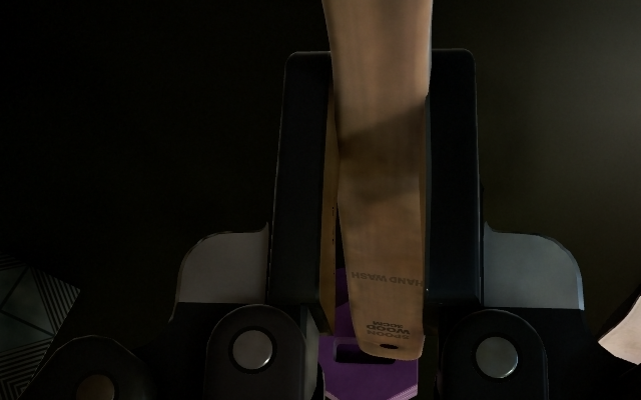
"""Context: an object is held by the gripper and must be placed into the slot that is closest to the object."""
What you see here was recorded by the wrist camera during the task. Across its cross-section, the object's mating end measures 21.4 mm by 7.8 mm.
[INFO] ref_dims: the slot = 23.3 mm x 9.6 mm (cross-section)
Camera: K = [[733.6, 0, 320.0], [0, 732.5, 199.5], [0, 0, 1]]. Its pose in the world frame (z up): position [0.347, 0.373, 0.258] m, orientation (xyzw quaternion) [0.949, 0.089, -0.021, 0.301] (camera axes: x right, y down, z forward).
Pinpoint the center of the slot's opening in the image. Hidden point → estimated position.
(364, 350)

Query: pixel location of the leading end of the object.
(391, 348)

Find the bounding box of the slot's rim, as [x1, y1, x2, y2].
[332, 337, 395, 364]

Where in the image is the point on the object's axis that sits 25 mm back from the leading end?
(390, 332)

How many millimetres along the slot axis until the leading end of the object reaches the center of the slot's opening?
Can't tell exactly from nearly end-on: roughly 10 to 39 mm. A look from the side would settle it.

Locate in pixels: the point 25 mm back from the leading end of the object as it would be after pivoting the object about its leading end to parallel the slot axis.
(389, 332)

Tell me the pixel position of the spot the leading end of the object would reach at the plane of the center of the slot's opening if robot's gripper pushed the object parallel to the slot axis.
(392, 356)

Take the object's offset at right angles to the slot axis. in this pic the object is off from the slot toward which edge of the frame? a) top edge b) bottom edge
b

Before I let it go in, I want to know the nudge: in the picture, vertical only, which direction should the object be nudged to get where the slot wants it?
Up

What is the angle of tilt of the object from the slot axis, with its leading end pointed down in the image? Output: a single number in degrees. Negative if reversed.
0

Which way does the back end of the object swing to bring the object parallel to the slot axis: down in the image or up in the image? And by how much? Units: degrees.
0°

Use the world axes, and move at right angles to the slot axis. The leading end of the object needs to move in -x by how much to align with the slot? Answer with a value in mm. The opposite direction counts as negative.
+10.3

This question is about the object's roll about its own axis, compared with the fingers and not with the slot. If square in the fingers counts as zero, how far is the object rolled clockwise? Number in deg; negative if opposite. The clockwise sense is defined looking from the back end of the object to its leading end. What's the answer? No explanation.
+6

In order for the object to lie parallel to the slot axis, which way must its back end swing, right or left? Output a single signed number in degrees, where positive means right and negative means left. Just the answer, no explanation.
-1

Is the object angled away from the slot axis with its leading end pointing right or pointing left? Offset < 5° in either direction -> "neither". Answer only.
neither

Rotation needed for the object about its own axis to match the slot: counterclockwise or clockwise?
Counterclockwise

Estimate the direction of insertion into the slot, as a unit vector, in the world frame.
[0.19, -0.82, -0.54]

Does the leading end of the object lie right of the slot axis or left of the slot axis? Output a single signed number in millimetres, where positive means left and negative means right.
-10.2

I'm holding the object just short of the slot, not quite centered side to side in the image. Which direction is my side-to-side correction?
Leftward.
